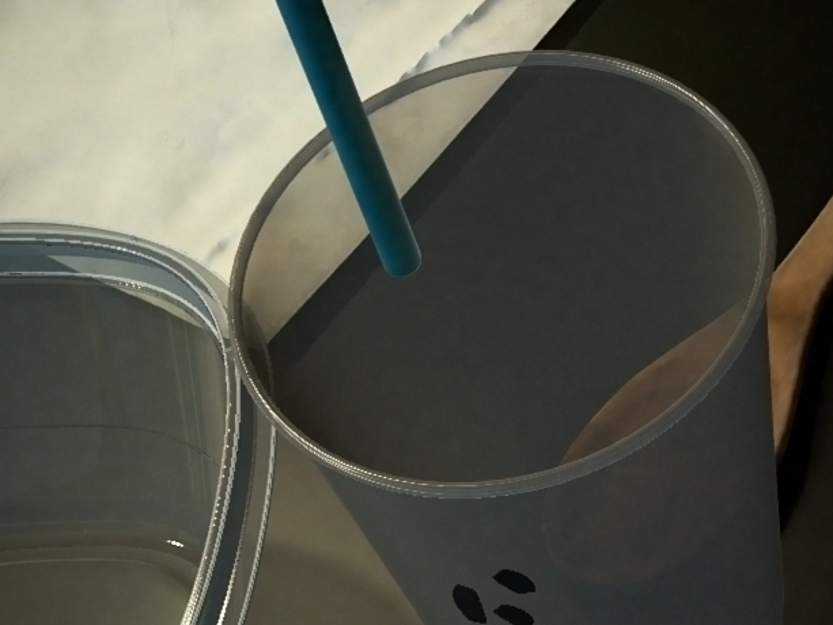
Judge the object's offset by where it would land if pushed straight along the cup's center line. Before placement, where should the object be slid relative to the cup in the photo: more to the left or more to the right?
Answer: It should be slid more to the right.
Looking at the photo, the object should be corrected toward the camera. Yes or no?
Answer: Yes
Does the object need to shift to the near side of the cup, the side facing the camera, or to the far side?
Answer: near
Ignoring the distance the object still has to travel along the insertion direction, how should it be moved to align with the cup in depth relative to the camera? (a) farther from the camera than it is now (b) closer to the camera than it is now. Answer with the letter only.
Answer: b
